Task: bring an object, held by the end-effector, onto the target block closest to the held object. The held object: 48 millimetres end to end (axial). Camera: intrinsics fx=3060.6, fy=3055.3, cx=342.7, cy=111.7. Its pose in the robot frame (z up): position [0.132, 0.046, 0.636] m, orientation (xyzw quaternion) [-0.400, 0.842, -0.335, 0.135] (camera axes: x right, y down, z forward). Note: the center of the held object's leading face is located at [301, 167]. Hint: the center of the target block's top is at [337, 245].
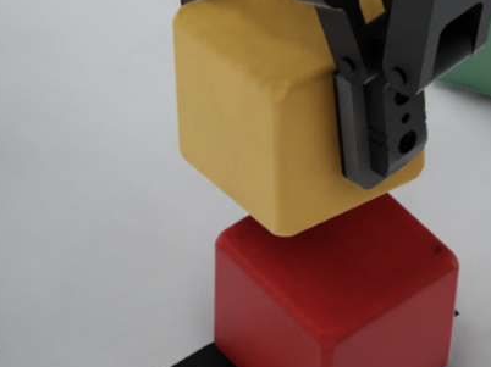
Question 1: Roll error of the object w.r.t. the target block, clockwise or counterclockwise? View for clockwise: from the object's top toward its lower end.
Clockwise
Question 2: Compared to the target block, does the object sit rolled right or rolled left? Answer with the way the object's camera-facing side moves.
Left
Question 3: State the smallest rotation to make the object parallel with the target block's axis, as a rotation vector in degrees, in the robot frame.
[-6, -11, 0]
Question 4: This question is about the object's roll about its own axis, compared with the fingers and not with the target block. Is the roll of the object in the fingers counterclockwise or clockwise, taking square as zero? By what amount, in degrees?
8° clockwise
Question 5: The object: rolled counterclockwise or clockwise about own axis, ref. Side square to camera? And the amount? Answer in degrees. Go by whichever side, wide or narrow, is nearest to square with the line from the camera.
35° counterclockwise
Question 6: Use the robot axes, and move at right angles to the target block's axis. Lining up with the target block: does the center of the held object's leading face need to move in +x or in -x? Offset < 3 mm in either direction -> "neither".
-x
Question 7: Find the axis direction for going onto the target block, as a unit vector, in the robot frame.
[0.00, 0.00, -1.00]
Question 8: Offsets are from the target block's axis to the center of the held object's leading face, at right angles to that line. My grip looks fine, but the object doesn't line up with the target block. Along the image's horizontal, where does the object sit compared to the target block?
To the left of it.
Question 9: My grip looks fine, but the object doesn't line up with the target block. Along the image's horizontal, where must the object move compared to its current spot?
To the right of it.
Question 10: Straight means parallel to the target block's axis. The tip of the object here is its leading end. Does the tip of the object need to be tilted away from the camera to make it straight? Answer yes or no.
yes
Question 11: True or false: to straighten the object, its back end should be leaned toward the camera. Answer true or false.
true
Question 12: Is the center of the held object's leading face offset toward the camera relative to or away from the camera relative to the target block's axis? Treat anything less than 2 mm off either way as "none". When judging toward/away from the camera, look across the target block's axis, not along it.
Away
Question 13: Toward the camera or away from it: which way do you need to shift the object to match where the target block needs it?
Toward
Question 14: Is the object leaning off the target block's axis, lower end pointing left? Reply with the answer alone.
No
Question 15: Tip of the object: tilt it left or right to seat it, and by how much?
Left by 3°
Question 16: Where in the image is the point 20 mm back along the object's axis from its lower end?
[300, 105]
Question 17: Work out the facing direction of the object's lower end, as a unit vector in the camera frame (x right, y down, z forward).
[0.01, 0.82, 0.58]
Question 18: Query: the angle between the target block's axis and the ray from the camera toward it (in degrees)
40
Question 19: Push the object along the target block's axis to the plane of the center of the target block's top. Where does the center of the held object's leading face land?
[299, 208]
